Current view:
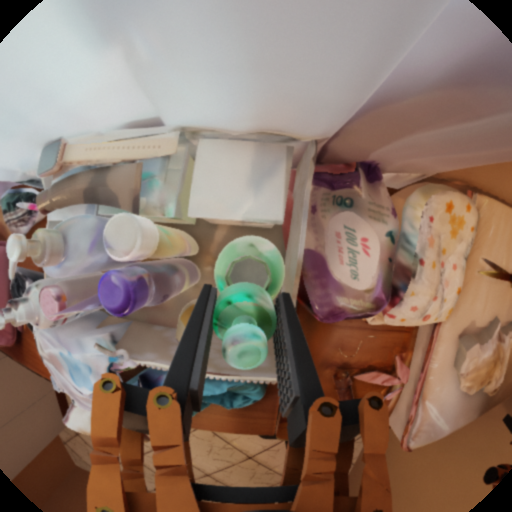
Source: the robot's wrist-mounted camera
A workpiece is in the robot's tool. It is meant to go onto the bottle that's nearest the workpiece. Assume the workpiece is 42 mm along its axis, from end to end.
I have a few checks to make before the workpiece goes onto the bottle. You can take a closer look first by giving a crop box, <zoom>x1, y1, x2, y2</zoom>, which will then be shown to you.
<zoom>180, 190, 340, 350</zoom>
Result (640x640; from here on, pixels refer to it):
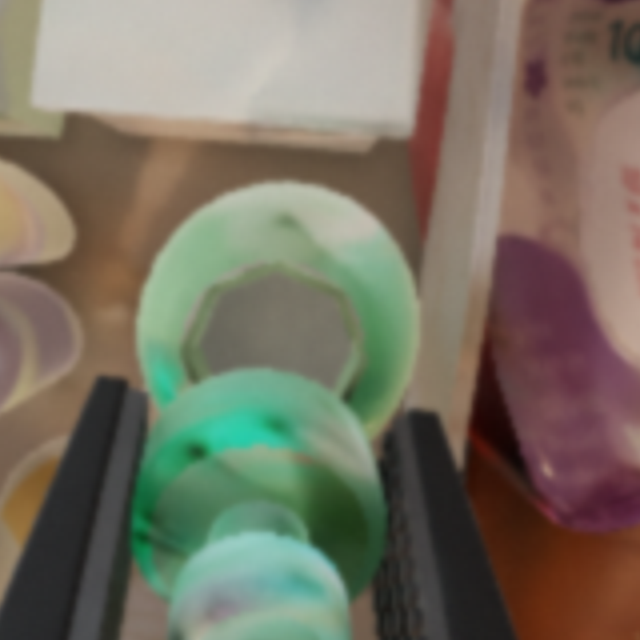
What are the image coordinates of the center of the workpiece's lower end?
(258, 476)
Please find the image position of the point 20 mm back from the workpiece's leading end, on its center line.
(258, 550)
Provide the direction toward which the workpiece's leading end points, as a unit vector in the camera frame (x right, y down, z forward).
[-0.05, -0.25, 0.97]
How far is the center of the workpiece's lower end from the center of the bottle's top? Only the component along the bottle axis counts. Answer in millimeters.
Hard to tell when looking along the axis: about 0 to 14 mm. A look from the side would settle it.
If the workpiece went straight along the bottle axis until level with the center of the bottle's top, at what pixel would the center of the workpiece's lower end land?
(260, 464)
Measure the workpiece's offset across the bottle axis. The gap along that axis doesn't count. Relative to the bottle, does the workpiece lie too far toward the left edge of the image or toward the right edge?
It lies too far toward the left edge.
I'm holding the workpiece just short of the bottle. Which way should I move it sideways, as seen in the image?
Right.
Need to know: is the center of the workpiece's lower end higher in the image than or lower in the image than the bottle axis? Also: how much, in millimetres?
16.5 mm lower
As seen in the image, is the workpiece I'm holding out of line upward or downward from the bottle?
downward
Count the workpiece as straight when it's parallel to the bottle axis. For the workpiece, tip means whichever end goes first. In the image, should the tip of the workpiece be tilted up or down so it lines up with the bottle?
down
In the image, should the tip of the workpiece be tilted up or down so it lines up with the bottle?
down
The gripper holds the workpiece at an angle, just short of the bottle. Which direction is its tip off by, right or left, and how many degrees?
Left, 2 degrees
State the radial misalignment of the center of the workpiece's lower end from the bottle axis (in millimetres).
16.6
